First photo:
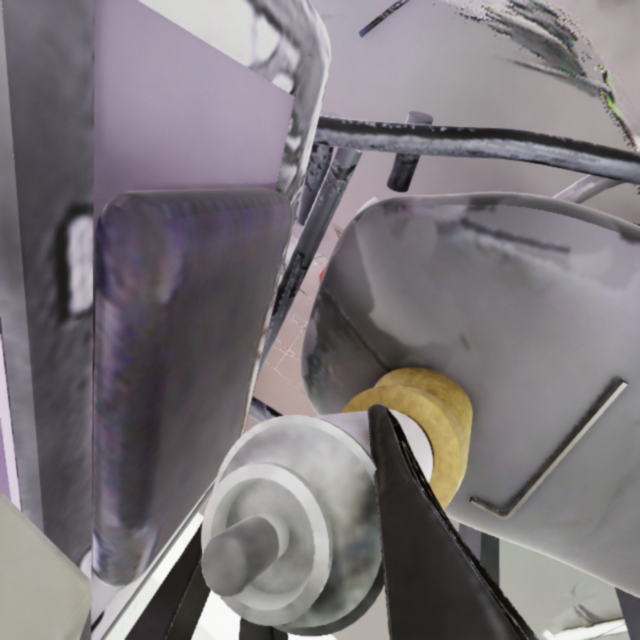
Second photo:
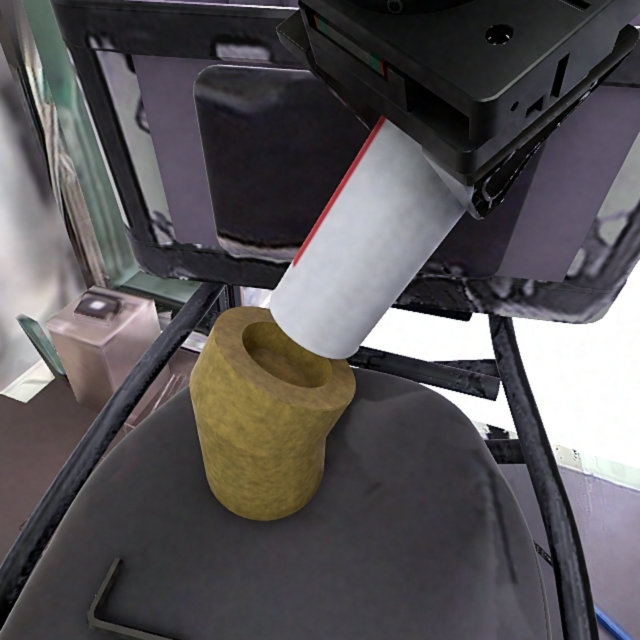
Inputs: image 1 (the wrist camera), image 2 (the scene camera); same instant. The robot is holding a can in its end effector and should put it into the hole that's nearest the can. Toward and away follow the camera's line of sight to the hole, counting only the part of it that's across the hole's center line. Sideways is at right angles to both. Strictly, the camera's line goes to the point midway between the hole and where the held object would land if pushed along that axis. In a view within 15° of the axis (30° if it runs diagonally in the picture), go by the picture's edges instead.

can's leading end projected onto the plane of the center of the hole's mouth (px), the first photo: [396, 450]
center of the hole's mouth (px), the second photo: [288, 352]
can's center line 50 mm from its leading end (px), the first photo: [361, 472]
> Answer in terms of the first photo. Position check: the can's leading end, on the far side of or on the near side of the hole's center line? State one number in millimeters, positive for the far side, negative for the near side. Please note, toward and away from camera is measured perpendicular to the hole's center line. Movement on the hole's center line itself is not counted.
-4.1
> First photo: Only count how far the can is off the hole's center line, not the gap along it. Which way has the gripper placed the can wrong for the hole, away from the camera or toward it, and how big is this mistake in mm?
Toward the camera, 4.1 mm.
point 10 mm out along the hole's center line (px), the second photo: [296, 338]
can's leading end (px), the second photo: [314, 321]
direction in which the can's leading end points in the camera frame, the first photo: [0.36, 0.20, 0.91]
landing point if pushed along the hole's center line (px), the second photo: [293, 357]
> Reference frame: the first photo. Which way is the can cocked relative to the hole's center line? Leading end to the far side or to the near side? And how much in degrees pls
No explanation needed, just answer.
far side, 5.3°
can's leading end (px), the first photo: [384, 456]
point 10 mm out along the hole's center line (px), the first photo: [385, 455]
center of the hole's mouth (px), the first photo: [390, 453]
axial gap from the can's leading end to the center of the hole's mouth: 24.3 mm
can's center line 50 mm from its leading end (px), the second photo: [368, 243]
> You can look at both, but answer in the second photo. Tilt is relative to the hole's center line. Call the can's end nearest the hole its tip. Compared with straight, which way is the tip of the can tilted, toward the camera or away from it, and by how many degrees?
Away from the camera, 4.0°
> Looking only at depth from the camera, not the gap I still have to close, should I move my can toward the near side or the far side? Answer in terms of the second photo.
Toward the far side.
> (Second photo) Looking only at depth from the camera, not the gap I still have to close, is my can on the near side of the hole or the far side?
It's on the near side.
